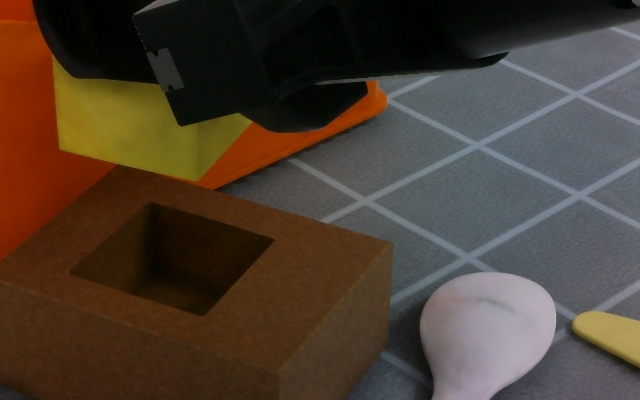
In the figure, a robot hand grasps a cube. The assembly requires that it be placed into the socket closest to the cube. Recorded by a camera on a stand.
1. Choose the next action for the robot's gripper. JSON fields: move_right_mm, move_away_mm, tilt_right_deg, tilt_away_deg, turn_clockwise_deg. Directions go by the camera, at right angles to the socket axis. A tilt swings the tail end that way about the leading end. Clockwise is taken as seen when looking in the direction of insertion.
{"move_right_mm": 1.9, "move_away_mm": -1.1, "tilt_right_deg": 1, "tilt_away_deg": 0, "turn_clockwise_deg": 4}

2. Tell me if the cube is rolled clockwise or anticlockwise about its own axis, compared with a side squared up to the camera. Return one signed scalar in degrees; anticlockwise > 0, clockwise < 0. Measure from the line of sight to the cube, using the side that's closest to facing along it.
-28

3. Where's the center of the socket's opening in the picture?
(174, 255)

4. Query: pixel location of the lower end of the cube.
(163, 131)

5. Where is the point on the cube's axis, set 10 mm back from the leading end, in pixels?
(161, 91)

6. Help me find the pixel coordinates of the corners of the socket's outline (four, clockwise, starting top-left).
(66, 273), (149, 200), (278, 239), (202, 317)

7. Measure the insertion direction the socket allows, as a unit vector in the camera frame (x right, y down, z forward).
[-0.03, 0.85, 0.53]

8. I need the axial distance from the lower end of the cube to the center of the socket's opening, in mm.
33.1

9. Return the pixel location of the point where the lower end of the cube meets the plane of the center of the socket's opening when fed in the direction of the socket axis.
(166, 253)
